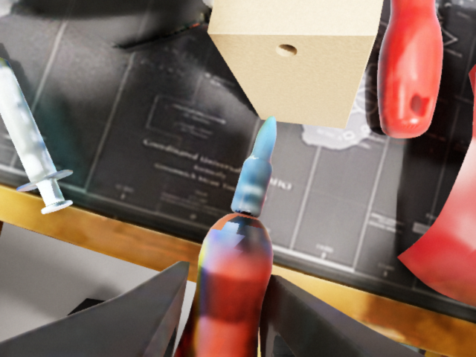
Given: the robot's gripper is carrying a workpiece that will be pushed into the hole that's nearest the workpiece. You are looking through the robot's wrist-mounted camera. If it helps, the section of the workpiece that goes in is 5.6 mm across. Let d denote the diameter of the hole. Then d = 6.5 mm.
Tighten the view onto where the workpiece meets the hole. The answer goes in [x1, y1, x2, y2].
[160, 30, 380, 250]
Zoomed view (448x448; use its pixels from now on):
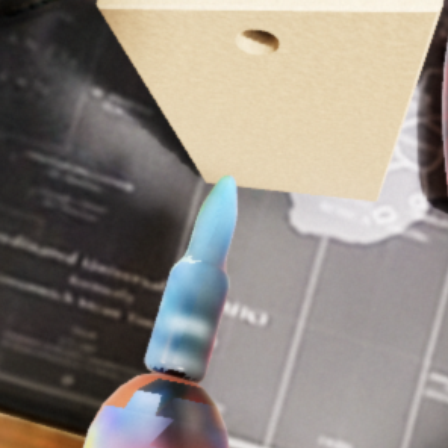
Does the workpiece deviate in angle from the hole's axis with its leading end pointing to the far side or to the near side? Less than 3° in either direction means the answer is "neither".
far side
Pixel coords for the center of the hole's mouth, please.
[257, 42]
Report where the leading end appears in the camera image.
[228, 176]
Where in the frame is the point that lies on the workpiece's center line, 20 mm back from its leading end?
[198, 311]
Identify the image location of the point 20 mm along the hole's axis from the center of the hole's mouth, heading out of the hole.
[229, 175]
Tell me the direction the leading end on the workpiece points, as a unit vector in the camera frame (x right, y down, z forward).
[0.23, -0.96, 0.19]
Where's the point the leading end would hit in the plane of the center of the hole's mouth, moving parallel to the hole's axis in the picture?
[255, 41]
